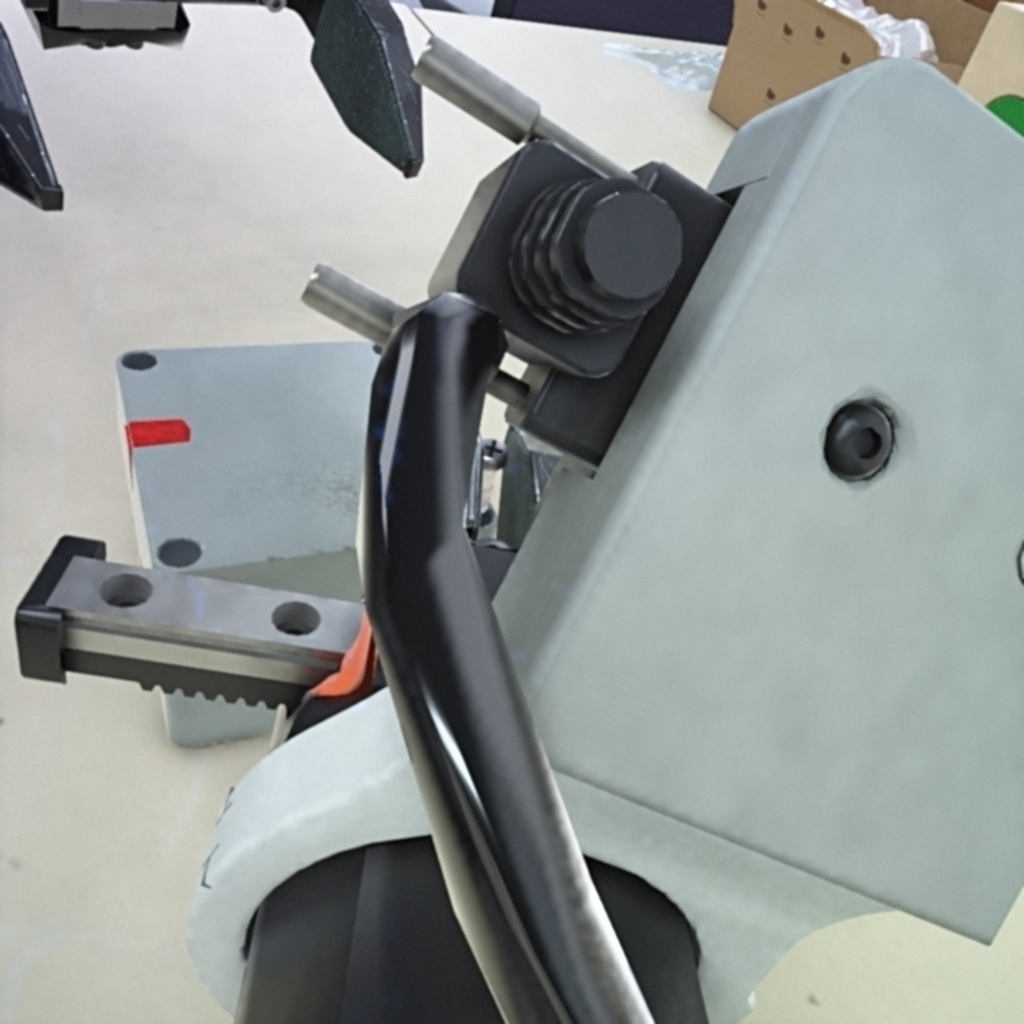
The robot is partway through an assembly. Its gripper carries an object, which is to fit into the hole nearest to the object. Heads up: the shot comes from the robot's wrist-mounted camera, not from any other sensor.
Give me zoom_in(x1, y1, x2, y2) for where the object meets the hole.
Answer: zoom_in(390, 340, 600, 550)
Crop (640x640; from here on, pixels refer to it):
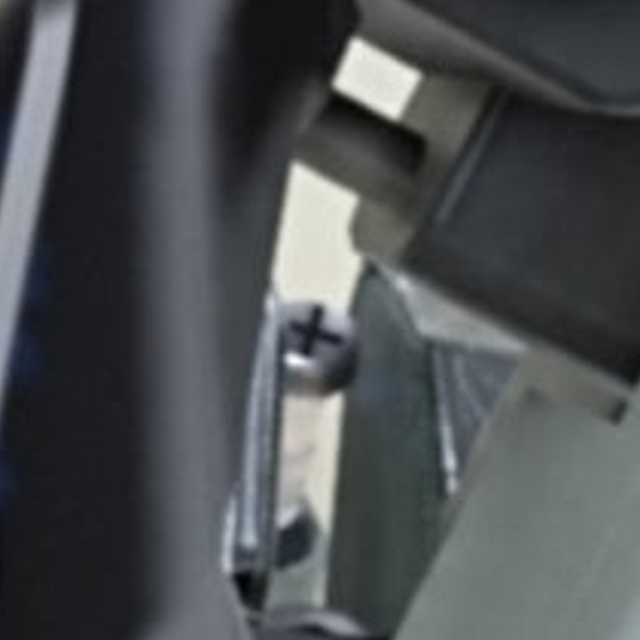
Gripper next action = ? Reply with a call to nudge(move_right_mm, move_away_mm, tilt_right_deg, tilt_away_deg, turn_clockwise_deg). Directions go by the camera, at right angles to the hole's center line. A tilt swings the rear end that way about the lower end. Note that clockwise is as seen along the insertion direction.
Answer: nudge(-0.2, 0.4, 0, 20, 0)
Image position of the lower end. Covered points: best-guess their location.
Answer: (269, 508)
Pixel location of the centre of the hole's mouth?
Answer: (261, 530)
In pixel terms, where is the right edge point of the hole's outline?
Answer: (315, 543)
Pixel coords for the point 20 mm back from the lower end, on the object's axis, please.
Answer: (304, 363)
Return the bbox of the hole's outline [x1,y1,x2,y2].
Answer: [206, 493, 315, 568]
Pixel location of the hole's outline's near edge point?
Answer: (252, 566)
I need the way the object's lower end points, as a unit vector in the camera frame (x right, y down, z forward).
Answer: [-0.15, 0.48, 0.87]
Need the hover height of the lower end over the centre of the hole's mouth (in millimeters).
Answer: 2.6 mm
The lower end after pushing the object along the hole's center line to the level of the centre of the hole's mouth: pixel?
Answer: (263, 534)
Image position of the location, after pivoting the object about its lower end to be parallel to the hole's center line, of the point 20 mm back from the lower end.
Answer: (319, 290)
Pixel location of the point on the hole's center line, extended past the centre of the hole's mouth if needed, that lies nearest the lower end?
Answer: (267, 503)
